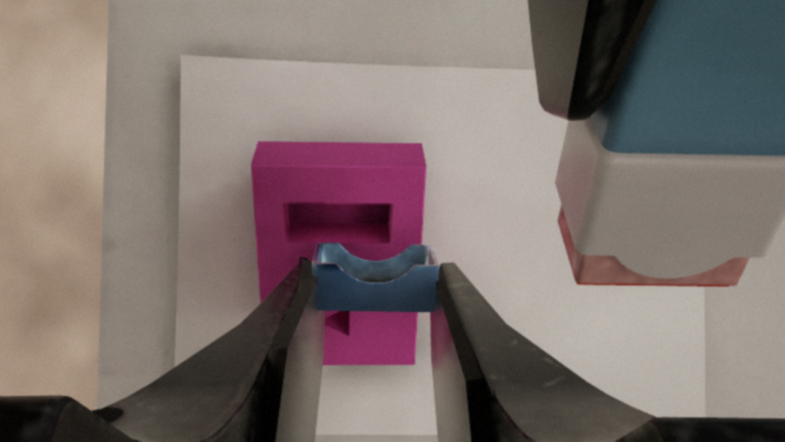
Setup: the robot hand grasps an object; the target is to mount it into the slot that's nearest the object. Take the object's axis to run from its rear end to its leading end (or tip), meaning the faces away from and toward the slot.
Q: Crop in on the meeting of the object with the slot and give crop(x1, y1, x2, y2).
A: crop(160, 102, 500, 442)
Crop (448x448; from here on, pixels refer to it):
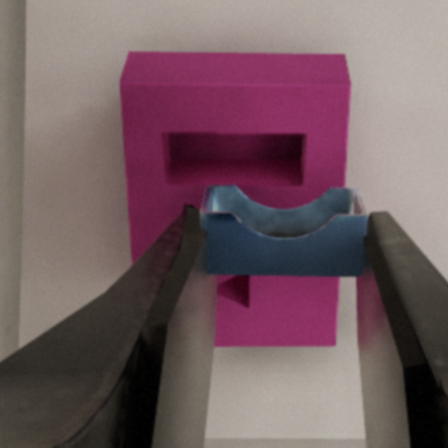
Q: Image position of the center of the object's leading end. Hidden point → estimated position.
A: (282, 214)
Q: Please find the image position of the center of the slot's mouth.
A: (234, 159)
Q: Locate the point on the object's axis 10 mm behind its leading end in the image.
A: (283, 234)
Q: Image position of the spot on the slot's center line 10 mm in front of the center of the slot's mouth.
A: (233, 189)
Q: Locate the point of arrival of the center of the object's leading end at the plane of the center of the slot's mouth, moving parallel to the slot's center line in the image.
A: (280, 158)
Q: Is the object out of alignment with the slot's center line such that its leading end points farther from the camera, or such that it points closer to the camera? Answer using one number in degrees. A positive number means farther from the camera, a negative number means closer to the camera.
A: 15.7
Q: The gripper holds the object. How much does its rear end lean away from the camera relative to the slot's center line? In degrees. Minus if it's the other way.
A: -15.7
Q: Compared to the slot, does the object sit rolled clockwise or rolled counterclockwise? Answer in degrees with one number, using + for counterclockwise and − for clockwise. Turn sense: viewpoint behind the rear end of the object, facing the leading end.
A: -0.6
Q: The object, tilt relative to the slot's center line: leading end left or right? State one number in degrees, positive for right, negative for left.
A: 0.6
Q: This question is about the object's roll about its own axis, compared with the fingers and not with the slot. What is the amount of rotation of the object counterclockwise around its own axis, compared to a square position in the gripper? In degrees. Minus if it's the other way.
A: -0.7
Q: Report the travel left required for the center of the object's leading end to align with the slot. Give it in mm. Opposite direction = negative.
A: 7.7
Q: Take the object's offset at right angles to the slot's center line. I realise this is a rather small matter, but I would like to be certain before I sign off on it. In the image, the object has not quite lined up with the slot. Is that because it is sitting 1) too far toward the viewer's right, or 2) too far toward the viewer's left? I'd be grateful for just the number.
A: 1
